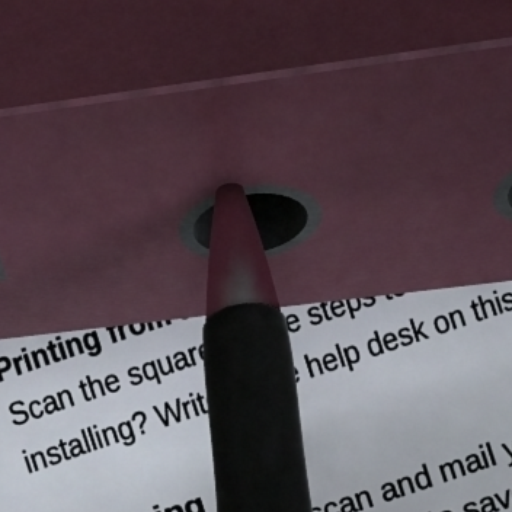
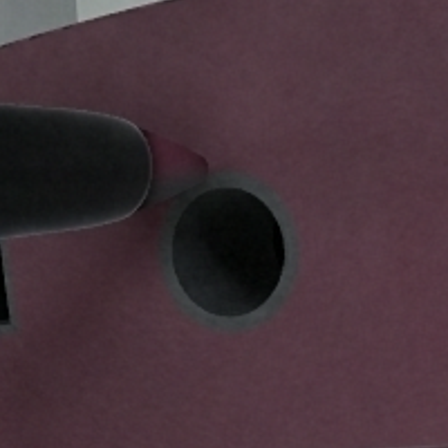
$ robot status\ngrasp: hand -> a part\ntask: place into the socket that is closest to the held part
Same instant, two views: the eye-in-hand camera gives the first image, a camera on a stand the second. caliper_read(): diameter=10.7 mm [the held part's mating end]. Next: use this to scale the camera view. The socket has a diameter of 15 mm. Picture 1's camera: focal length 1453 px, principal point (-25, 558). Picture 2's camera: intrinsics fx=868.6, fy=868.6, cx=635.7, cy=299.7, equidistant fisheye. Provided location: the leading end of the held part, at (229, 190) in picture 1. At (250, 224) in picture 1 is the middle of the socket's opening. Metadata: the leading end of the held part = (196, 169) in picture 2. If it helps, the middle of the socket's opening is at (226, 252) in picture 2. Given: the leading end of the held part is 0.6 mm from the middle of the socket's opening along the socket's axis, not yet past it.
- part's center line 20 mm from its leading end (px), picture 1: (244, 333)
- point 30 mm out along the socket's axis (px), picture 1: (272, 432)
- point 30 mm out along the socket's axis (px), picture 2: (78, 276)
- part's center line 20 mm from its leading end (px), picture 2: (103, 169)
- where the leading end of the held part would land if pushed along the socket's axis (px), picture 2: (198, 169)
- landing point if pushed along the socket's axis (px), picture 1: (229, 185)

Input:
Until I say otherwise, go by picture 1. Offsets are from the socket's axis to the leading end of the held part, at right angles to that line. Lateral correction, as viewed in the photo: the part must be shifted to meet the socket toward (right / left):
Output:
Right

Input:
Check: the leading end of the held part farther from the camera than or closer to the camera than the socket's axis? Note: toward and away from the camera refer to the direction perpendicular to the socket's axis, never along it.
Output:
closer

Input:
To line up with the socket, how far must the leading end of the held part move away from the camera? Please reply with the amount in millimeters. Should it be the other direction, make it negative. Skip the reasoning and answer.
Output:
10.1

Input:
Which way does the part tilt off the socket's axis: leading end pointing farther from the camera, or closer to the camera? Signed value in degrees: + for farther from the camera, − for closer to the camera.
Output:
-1

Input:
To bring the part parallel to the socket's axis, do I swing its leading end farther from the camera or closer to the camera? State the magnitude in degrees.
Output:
1° farther

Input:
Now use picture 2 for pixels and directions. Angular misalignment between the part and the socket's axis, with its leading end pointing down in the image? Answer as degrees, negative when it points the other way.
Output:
-1

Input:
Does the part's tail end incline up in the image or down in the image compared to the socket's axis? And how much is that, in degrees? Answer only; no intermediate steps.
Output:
1° down

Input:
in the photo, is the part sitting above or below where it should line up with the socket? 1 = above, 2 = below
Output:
1

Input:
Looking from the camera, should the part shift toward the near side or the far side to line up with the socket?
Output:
Near side
